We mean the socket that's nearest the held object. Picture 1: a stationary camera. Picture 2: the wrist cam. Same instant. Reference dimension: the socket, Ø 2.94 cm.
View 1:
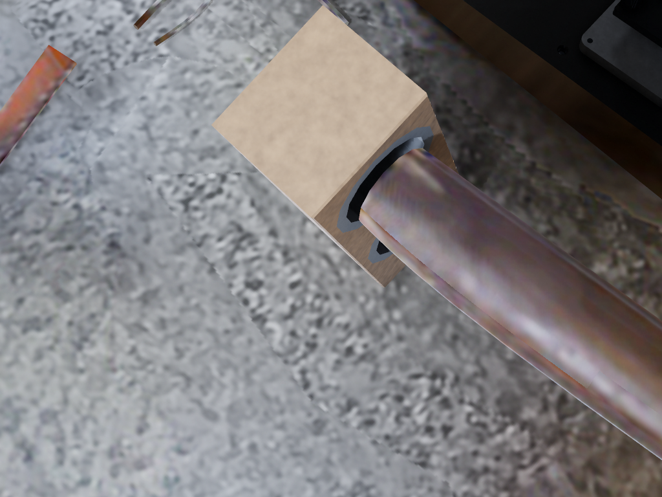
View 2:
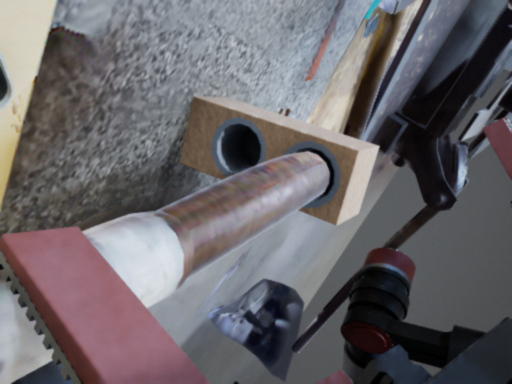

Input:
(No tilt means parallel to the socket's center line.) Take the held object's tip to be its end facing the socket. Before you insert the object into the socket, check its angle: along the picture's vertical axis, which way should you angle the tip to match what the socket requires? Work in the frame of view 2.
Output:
Down
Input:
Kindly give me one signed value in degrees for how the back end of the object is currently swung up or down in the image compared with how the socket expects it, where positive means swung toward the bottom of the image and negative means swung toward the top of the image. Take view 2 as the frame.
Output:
+4°
